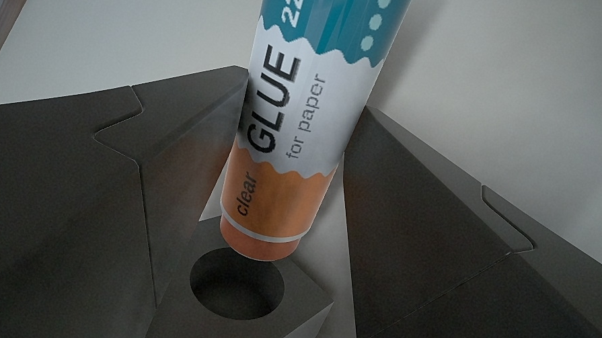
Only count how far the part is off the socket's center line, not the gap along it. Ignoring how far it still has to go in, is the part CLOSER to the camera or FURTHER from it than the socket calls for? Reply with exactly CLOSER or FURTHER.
FURTHER

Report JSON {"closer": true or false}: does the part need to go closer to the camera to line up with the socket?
{"closer": true}

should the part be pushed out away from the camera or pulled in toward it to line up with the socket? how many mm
pulled in toward the camera, 10.1 mm

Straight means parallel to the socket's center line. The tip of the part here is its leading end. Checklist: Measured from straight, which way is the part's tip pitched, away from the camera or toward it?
The tip is pitched 6° away from the camera.

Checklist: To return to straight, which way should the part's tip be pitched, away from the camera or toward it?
The tip should be pitched 6° toward the camera.

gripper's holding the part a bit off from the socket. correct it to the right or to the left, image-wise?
to the left

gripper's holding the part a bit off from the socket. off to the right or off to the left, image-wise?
to the right
